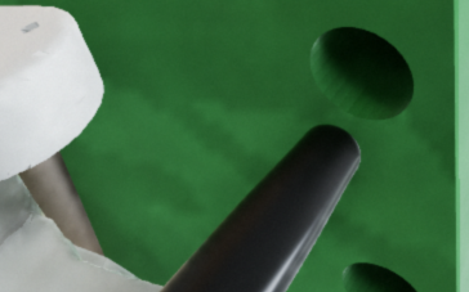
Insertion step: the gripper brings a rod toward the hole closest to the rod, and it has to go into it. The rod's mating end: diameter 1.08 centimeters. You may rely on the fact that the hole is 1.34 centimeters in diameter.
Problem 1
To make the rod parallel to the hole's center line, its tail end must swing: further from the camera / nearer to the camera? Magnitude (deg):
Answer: 1° nearer
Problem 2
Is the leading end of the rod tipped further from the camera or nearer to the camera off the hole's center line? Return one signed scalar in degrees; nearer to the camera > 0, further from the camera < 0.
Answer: 1
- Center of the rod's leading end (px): [339, 139]
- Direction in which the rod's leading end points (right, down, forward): [0.56, -0.60, 0.56]
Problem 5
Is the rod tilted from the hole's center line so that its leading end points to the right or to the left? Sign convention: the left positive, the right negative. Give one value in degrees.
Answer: 0
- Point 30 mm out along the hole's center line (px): [225, 247]
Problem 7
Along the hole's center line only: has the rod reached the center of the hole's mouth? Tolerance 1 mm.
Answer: No
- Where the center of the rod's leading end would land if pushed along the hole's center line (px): [363, 106]
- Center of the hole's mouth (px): [359, 75]
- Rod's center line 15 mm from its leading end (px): [275, 225]
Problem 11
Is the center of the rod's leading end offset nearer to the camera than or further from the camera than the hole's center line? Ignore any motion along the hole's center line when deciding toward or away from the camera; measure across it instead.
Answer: Further
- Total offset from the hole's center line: 4.7 mm
